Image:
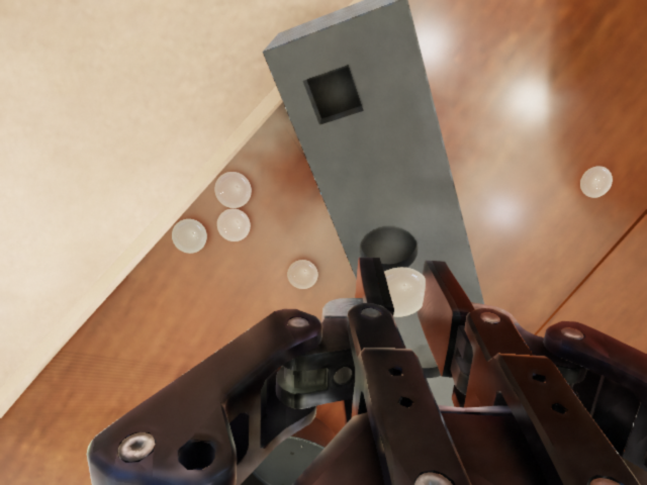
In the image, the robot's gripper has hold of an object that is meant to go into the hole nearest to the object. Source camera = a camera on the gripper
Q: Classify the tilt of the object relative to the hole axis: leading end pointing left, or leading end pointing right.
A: Left
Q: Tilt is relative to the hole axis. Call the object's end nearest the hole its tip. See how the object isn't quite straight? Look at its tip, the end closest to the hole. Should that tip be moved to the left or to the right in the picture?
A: Right
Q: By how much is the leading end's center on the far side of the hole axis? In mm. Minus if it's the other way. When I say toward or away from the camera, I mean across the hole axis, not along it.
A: -2.3
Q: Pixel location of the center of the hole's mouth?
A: (388, 250)
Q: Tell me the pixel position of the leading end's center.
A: (398, 283)
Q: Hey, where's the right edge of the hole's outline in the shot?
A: (418, 249)
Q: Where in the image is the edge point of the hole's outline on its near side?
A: (387, 225)
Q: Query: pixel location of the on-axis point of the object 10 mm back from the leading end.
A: (401, 304)
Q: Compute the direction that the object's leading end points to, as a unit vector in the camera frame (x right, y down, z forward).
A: [-0.01, -0.62, 0.79]
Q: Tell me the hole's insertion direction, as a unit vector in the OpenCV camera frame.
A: [0.10, -0.55, 0.83]
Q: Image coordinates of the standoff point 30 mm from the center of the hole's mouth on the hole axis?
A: (388, 300)
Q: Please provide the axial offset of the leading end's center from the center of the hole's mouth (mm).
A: 23.7 mm
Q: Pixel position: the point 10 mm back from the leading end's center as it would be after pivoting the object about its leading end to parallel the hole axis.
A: (398, 302)
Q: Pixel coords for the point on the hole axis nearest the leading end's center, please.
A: (388, 289)
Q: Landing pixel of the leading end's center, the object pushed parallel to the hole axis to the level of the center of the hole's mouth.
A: (396, 245)
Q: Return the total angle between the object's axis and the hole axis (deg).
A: 8 degrees
